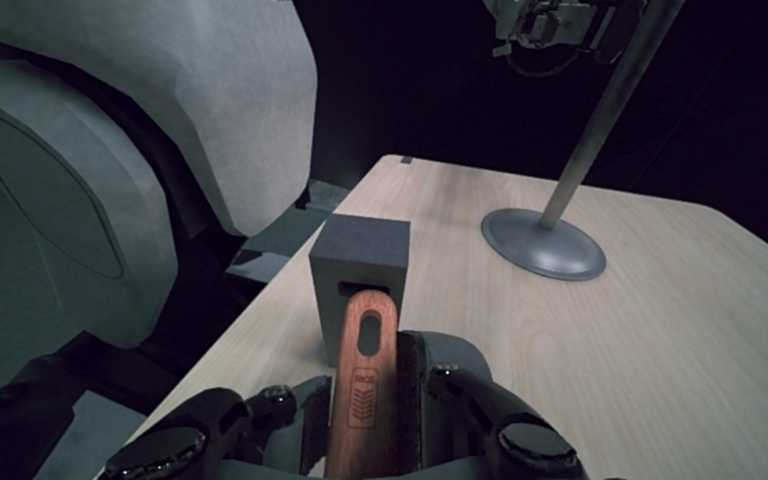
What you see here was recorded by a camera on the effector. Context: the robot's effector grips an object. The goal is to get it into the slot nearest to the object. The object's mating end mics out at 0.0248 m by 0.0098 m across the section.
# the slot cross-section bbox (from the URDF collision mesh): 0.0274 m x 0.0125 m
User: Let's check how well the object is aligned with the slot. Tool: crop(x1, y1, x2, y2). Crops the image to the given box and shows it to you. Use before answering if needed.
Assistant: crop(220, 200, 500, 480)
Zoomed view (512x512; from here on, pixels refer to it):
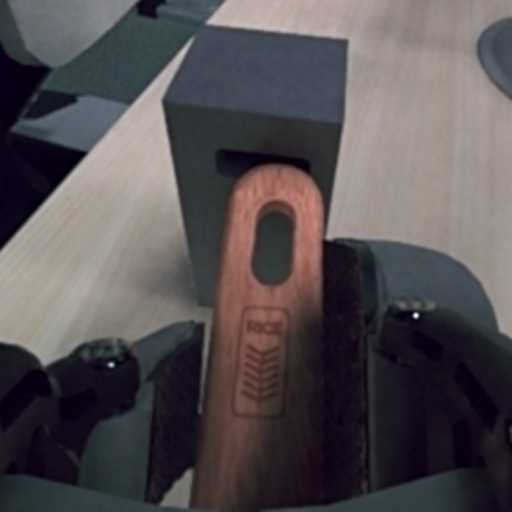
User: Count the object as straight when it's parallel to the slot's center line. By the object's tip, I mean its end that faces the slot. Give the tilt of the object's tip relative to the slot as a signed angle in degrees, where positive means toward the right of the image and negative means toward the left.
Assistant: -7°
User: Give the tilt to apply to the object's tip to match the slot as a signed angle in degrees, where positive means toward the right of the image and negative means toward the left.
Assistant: +7°
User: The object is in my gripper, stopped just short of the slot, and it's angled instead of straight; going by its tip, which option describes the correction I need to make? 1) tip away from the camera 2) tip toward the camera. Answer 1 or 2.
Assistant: 1
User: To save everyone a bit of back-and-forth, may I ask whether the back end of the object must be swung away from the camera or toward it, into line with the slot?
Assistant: Toward
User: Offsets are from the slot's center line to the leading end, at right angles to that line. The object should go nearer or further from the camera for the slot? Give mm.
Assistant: Further, 3.5 mm.
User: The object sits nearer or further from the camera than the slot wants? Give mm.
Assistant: Nearer, 3.5 mm.
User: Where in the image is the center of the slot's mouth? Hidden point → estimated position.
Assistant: (262, 167)
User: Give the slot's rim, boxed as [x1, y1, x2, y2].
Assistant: [214, 148, 311, 185]
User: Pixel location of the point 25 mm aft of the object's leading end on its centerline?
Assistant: (271, 264)
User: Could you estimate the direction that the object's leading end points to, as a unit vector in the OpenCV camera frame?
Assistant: [0.04, -0.83, 0.56]
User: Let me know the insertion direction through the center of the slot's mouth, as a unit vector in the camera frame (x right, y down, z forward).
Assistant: [0.11, -0.61, 0.78]
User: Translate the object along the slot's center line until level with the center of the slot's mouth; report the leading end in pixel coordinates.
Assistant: (279, 163)
